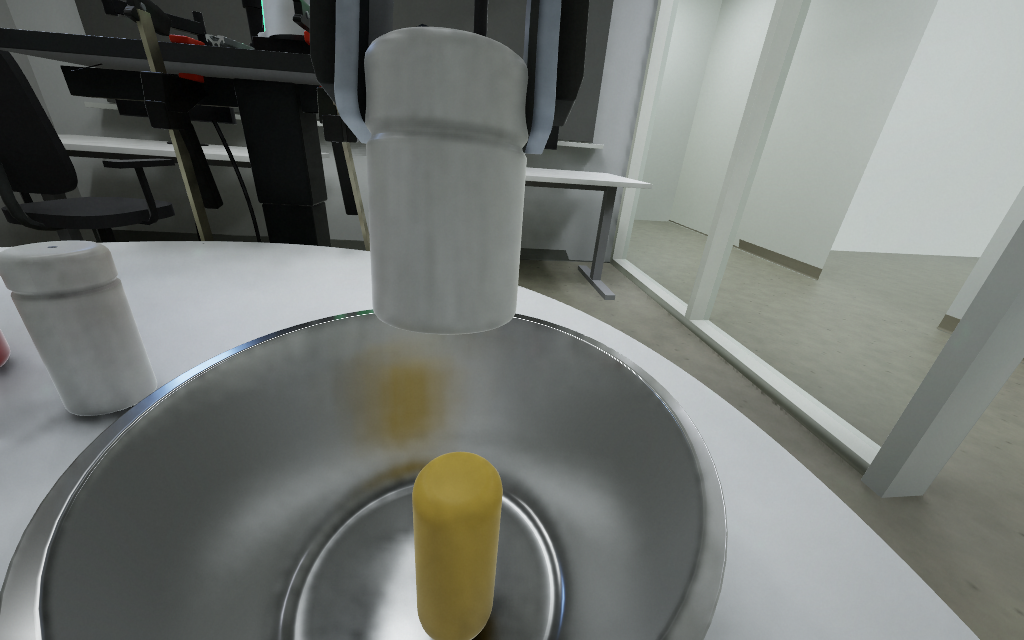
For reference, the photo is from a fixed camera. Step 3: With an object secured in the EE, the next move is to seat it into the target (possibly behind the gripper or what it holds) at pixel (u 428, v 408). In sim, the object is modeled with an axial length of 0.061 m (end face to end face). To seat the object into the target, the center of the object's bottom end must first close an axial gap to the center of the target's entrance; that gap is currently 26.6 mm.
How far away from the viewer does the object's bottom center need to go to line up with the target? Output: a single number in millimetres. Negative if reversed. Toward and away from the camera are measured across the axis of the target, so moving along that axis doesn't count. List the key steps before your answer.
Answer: Bottom at [446, 315], target at [428, 408]
Gap along the axis ≈ 26.6 mm
Pushed straight in, it lands at [446, 397]
Its miss has a component of 10.4 px away from the viewer
Scale that way ≈ 2.11 px/mm
Offset = 10.4 / 2.11 = 4.9 mm
So: -4.9
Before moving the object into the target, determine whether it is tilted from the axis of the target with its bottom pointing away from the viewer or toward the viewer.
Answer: Toward
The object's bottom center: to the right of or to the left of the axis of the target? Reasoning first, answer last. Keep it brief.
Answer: Bottom at [446, 315], target at [428, 408]
Gap along the axis ≈ 26.6 mm
Pushed straight in, it lands at [446, 397]
Its miss has a component of 18.0 px to the right
Scale that way ≈ 3.54 px/mm
Offset = 18.0 / 3.54 = 5.1 mm
So: Right
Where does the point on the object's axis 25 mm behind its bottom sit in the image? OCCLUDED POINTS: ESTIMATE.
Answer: [447, 218]
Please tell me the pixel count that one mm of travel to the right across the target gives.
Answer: 3.6
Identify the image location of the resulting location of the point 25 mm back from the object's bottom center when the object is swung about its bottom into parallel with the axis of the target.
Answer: [446, 220]
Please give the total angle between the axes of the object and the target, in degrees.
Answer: 8
